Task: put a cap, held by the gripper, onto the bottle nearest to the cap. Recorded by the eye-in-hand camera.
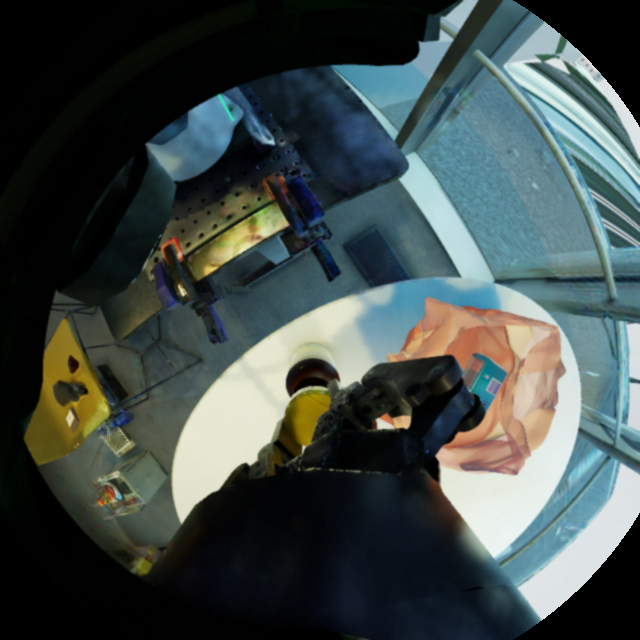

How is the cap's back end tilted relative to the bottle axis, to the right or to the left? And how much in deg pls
right, 1°
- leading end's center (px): [314, 413]
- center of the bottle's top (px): [313, 396]
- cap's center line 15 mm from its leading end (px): [315, 421]
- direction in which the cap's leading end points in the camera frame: [-0.05, -0.01, 1.00]
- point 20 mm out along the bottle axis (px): [314, 406]
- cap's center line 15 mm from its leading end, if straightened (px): [315, 423]
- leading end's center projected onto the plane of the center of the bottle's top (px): [314, 396]
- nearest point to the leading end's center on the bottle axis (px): [314, 412]
